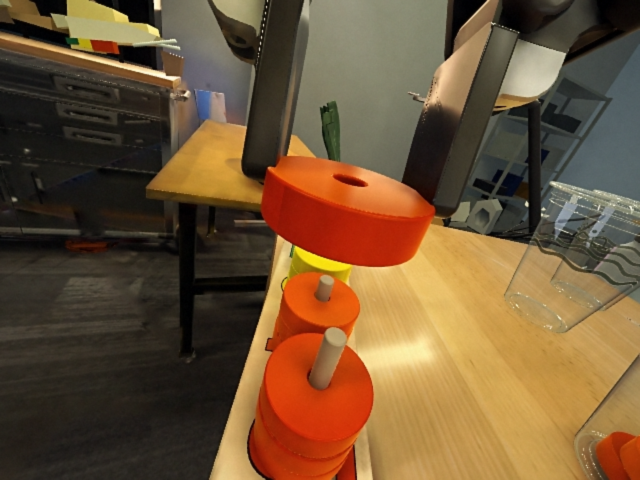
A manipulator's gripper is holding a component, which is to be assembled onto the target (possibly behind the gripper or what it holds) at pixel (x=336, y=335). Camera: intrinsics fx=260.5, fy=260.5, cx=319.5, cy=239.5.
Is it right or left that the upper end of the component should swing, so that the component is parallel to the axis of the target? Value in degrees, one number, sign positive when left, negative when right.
-0.4

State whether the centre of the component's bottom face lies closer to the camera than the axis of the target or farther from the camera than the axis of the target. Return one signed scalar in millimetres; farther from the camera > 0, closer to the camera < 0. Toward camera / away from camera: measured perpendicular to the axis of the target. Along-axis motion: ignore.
+0.3

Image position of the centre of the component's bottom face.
(339, 222)

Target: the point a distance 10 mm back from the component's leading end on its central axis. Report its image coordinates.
(351, 181)

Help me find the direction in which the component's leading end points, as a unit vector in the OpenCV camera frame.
[-0.23, 0.86, 0.46]

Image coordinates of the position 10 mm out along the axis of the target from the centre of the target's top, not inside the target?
(346, 310)

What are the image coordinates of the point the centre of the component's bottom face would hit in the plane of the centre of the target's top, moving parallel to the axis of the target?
(308, 323)

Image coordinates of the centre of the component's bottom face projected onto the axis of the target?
(375, 234)
